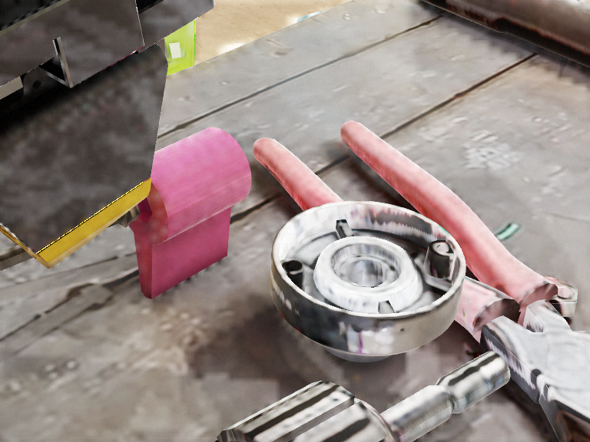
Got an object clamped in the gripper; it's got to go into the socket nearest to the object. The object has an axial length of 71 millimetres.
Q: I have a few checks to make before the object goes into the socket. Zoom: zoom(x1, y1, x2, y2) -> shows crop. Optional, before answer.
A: zoom(90, 140, 190, 240)
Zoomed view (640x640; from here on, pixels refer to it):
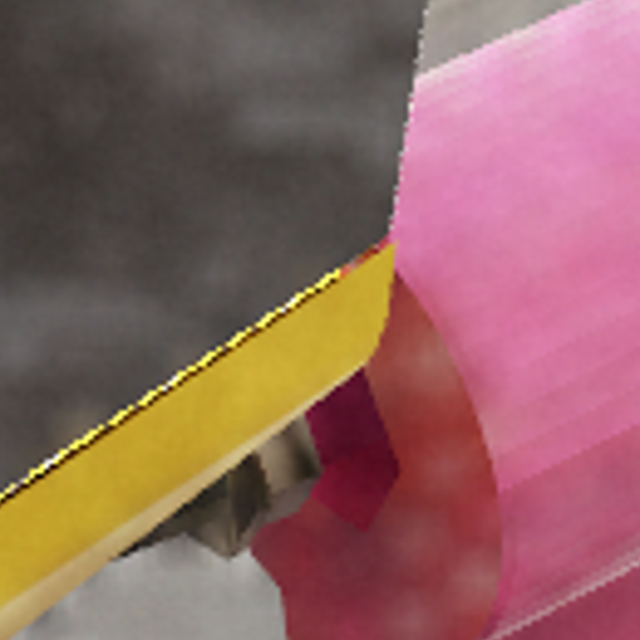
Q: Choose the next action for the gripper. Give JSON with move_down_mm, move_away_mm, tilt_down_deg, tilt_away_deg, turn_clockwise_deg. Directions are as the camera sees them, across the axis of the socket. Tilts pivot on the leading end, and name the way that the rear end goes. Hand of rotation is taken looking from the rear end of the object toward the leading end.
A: {"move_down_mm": 0.1, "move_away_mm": -0.5, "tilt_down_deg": 4, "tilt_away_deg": 3, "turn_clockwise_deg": 0}
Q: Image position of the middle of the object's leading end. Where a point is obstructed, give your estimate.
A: (276, 442)
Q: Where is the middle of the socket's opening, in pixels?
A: (324, 421)
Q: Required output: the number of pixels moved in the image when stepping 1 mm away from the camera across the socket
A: 10.8
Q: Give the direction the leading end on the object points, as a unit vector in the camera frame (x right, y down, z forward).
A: [0.67, -0.32, 0.66]
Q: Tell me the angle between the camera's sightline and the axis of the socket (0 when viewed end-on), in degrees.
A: 60
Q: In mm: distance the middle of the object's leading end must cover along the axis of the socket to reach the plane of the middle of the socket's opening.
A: 2.5 mm
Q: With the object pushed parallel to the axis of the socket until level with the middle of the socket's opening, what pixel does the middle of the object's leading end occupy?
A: (318, 421)
